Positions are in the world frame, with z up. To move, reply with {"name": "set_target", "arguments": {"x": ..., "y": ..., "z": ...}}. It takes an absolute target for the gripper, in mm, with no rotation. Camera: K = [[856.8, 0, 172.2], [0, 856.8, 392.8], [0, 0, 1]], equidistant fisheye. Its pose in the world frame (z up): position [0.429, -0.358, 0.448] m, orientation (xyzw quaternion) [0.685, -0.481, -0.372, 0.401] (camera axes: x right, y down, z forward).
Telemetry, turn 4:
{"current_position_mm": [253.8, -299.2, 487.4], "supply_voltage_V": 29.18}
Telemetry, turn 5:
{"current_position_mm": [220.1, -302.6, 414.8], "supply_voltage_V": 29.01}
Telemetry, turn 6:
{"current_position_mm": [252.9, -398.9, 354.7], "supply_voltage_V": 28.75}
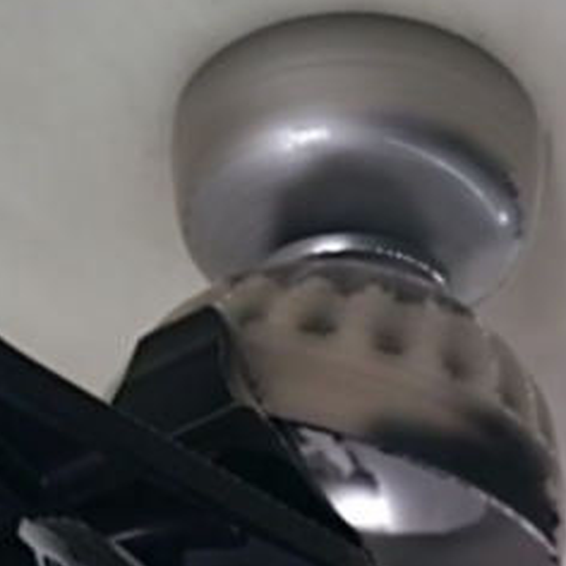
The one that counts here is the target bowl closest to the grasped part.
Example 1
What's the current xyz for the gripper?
[252.9, -398.9, 354.7]

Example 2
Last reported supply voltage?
28.75 V
